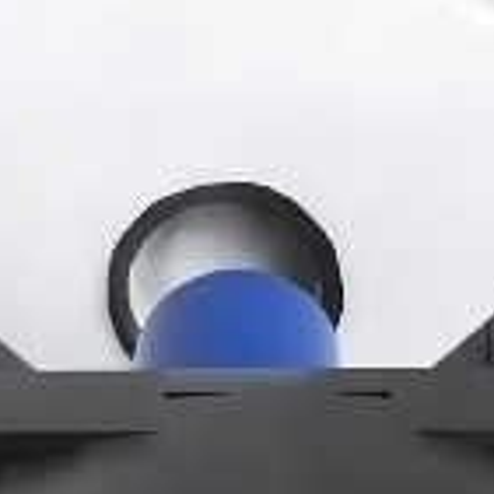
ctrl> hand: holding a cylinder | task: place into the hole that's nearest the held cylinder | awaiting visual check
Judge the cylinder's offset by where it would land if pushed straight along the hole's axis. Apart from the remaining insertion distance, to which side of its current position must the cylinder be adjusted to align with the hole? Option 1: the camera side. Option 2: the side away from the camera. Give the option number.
2

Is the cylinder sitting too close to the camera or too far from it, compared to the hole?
Too close

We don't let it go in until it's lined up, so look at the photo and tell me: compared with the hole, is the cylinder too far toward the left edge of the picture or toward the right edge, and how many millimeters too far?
Toward the right edge, 1 mm

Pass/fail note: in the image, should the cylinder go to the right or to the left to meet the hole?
To the left
